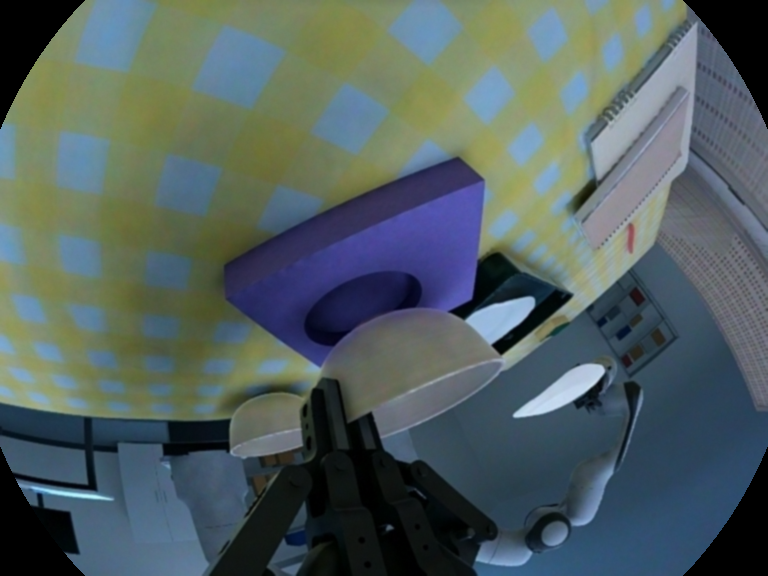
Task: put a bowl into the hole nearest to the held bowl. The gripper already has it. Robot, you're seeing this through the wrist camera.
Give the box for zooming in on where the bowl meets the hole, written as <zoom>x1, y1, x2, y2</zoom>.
<zoom>210, 250, 470, 510</zoom>
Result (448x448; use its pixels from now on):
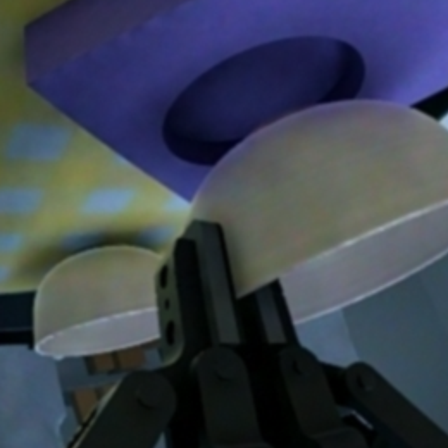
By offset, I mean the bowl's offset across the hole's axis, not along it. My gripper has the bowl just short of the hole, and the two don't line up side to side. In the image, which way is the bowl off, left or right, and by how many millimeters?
Right, 4.5 mm
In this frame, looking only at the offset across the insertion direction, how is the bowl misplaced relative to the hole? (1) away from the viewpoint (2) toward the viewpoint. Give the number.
1
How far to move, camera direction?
4.0 mm toward the camera.
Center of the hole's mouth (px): (267, 110)
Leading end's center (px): (293, 140)
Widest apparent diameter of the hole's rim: 215 px
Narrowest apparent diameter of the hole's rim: 108 px
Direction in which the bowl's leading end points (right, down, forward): [-0.37, -0.74, 0.56]
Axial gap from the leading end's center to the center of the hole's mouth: 14.8 mm
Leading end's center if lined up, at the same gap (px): (281, 141)
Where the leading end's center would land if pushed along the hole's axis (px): (280, 110)
